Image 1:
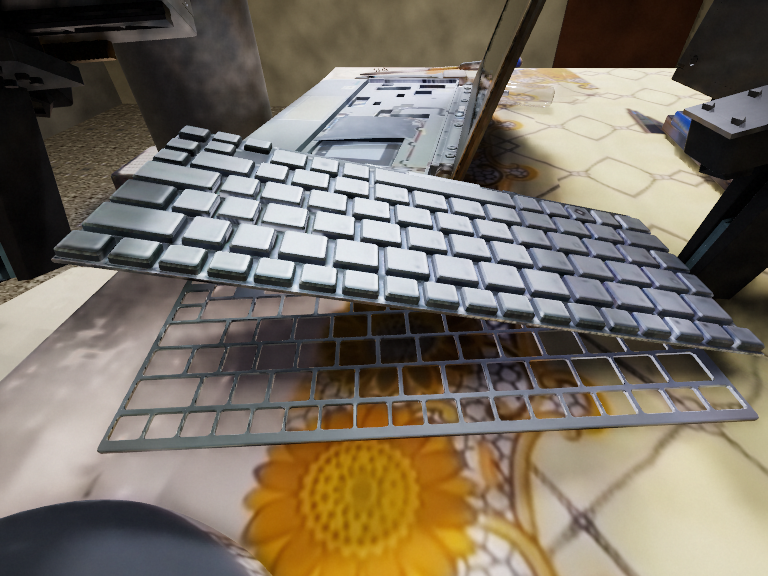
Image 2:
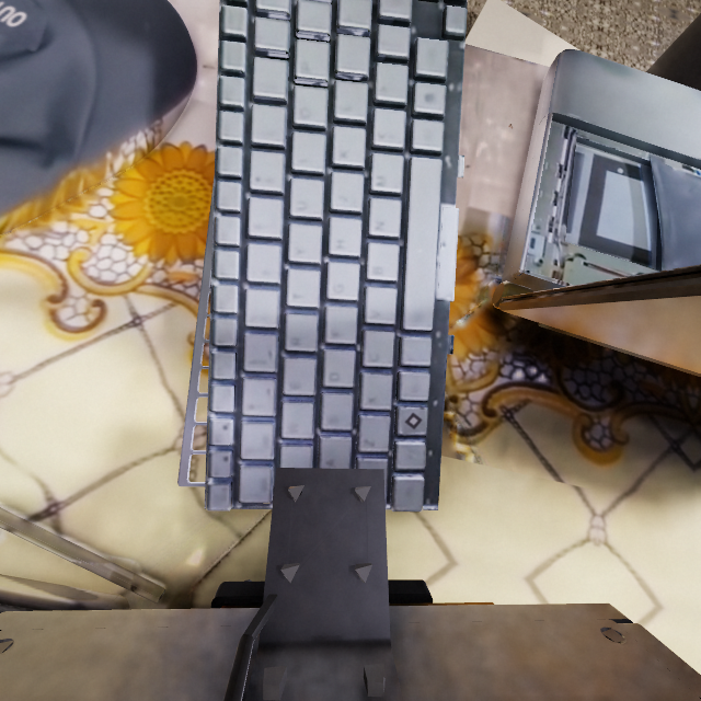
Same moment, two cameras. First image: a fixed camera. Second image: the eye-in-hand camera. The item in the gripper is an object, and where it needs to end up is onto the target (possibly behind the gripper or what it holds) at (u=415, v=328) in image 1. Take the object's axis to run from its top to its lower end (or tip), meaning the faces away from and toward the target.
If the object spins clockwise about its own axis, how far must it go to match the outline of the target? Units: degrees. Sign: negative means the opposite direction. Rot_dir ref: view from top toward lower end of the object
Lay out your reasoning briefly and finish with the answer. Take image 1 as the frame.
Across its lower end, its midline runs from [136, 178] to [679, 271]
Matched to the target, that would run from [135, 179] to [678, 270]
So it's rolled about 0°
=> 0
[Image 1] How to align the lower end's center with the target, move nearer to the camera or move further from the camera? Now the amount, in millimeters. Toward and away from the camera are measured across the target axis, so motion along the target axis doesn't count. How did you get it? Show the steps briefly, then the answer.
Image 1: lower end at [440, 230], target at [415, 328]
Image 2: lower end at [340, 226], target at [304, 249]
Let g be the gap along the axis, d the offset away from image 1's camera, and s the offset to the right in image 1
s ≈ 9.0 mm
In image 1 it looks 44.8 mm out along the axis: 0.67 g + 0.74 d - 0.03 s = 44.8
In image 2 it looks 16.8 mm across the axis (right is positive): 0.95 d - 0.3 s = 16.8
Solving: g = 44.6 mm, d = 20.5 mm
=> 20.5 mm nearer
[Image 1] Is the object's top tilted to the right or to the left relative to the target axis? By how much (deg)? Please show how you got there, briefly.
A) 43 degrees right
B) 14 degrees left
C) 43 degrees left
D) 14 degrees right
Lower end at [440, 230]
10 mm back along its center line: [447, 211]
If it were straight, that would be at [442, 211]
The difference has a component of 5.5 px to the right
At about 2.31 px/mm, that's 5.5 / 2.31 = 2.4 mm
Its top leans asin(2.4 / 10) = 14° that way, so its lower end points to the left
=> D
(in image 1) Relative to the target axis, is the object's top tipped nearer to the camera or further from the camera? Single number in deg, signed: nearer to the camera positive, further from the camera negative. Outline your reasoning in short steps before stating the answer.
Lower end at [440, 230]
10 mm back along its center line: [447, 211]
If it were straight, that would be at [442, 211]
The difference has a component of 0.4 px further from the camera
At about 1.18 px/mm, that's 0.4 / 1.18 = 0.3 mm
Its top leans asin(0.3 / 10) = 2° that way, so its lower end points nearer to the camera
=> -2
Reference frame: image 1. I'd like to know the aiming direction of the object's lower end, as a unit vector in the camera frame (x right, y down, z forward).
[-0.21, 0.73, 0.65]
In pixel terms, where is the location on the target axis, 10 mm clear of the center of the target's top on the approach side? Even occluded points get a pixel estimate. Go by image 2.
[303, 240]
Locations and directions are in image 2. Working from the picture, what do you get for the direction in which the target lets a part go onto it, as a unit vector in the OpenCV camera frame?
[-0.08, 0.20, 0.98]
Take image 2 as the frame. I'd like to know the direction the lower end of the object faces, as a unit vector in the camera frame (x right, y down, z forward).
[-0.08, -0.04, 1.00]
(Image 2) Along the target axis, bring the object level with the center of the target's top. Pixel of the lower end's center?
[336, 270]
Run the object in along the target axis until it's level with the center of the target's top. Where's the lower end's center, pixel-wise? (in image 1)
[435, 301]
